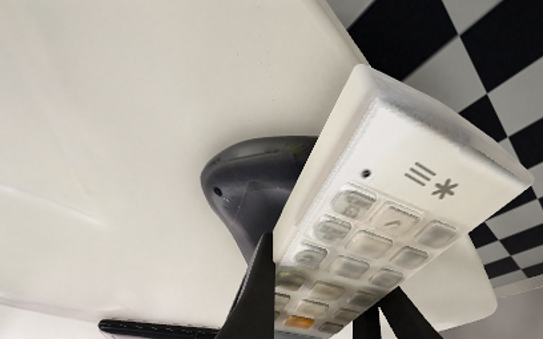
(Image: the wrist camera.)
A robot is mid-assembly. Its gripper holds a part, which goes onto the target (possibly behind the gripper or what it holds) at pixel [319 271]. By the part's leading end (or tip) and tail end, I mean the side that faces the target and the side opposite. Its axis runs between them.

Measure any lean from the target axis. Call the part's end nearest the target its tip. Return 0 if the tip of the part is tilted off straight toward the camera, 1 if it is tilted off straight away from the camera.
1
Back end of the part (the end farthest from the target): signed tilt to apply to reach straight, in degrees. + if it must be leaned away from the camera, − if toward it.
4°
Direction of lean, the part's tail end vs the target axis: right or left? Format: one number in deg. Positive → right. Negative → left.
+1
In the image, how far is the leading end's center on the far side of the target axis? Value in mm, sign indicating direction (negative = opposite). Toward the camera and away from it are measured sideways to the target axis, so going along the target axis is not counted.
-23.9
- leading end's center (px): (318, 255)
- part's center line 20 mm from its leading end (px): (320, 299)
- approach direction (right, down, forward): [0.00, -0.74, 0.67]
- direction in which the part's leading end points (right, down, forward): [-0.02, -0.69, 0.73]
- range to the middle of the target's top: 13.3 cm
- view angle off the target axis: 61°
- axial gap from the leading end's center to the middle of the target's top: 5.9 mm
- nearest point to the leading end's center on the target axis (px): (319, 282)
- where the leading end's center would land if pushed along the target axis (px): (318, 243)
